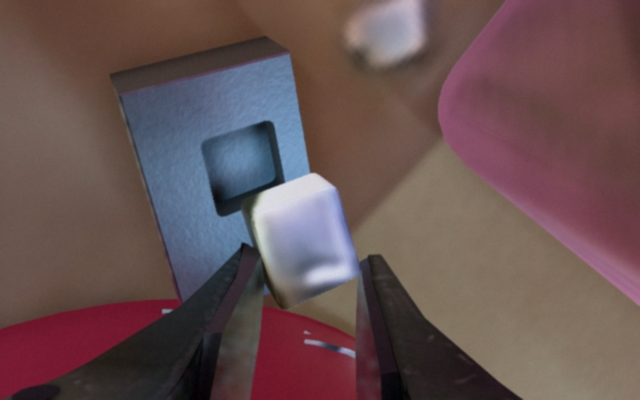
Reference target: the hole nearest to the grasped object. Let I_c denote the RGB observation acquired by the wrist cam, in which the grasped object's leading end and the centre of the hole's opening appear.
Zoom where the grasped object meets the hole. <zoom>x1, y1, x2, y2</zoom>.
<zoom>130, 70, 400, 340</zoom>
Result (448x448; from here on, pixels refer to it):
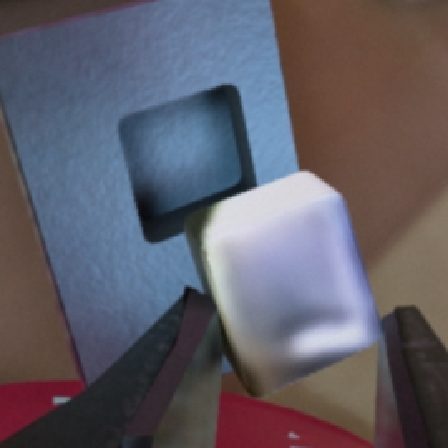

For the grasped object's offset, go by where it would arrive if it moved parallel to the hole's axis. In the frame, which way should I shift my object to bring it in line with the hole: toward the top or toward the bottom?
top

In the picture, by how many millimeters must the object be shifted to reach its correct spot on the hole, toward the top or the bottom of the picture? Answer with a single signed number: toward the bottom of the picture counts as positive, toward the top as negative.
-2.5 mm

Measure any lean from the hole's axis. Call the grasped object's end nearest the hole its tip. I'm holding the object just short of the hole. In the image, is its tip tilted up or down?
Down

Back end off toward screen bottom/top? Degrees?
Toward screen top, 12°

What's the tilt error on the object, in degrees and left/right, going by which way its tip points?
6° right

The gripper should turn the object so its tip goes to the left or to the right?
So the tip goes to the left.

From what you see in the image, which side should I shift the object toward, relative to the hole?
The left

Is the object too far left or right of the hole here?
right

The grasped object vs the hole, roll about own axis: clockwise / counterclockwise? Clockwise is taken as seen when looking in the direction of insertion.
counterclockwise

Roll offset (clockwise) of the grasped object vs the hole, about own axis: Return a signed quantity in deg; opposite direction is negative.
-3

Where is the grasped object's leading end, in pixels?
(269, 266)

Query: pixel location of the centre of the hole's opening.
(190, 165)

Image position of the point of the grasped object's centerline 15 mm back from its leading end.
(297, 295)

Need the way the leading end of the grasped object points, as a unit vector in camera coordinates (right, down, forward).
[-0.26, -0.20, 0.94]

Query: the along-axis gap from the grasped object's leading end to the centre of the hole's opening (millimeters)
33.4 mm

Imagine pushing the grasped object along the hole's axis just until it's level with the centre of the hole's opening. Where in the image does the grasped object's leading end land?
(201, 177)

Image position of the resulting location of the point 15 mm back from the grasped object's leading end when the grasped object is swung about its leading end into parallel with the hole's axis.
(309, 318)
